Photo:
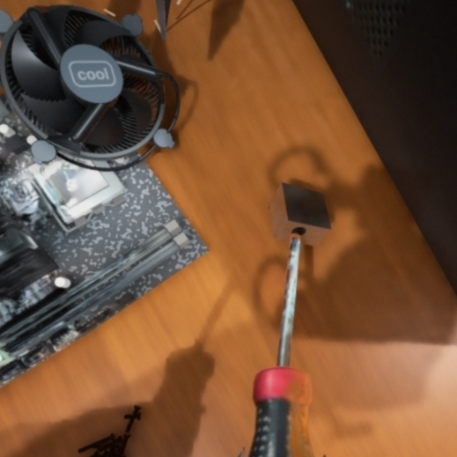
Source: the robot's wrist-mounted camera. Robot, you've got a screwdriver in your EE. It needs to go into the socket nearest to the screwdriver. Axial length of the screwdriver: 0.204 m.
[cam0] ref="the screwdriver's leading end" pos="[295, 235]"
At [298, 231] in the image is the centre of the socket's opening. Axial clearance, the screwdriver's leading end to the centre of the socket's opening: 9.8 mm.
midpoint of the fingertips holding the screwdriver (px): [283, 455]
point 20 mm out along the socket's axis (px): [303, 255]
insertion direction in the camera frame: [-0.16, -0.85, 0.49]
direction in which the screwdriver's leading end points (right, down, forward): [0.01, -0.82, 0.57]
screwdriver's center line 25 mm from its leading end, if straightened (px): [300, 268]
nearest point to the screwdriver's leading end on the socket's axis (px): [301, 243]
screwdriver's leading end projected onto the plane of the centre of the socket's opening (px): [293, 224]

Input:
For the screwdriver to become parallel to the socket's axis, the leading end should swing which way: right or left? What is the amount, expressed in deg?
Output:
9° left

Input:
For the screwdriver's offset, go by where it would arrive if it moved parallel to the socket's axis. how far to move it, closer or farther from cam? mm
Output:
farther, 9.6 mm

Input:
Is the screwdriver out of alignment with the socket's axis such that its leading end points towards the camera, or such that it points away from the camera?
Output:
away

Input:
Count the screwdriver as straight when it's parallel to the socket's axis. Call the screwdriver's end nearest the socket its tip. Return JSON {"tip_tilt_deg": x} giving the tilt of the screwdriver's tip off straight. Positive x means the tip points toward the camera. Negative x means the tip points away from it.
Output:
{"tip_tilt_deg": -6}
